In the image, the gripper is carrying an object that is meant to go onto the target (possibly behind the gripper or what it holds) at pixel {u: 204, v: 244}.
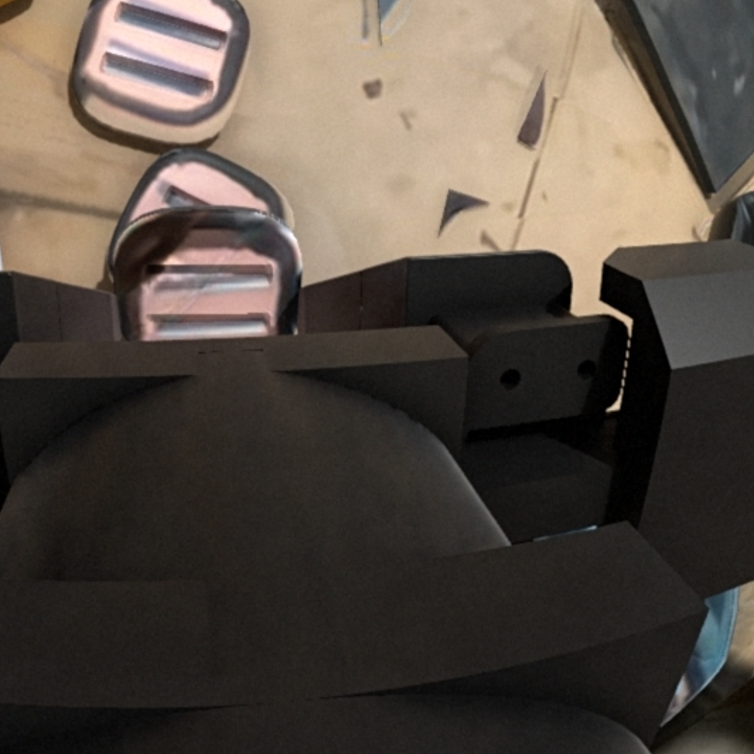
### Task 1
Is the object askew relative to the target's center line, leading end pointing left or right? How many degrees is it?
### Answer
right, 9.6 degrees
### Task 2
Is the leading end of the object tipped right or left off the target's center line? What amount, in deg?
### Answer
right, 9.6 degrees
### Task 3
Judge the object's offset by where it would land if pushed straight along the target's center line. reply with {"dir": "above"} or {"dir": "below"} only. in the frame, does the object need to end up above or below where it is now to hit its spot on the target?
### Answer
{"dir": "above"}
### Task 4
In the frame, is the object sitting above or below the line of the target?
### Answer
Below
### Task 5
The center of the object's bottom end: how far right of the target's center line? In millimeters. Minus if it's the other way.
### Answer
-1
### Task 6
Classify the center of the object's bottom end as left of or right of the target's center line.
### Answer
left
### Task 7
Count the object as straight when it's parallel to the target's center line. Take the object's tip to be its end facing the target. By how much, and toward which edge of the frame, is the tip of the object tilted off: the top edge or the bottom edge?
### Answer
27.1° toward the top edge
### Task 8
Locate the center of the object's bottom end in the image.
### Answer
(207, 284)
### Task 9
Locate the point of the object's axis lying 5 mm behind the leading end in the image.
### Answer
(207, 295)
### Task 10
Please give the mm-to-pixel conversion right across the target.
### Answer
3.8
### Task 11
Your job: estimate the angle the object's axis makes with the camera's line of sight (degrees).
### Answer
34.0 degrees
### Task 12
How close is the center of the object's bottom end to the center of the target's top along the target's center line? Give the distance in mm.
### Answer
Hard to tell from nearly end-on: roughly 5 to 25 mm. A look from the side would help.
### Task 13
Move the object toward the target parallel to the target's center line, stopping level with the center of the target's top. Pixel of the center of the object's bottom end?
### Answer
(199, 278)
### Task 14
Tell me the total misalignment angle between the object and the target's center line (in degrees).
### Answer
29.0 degrees
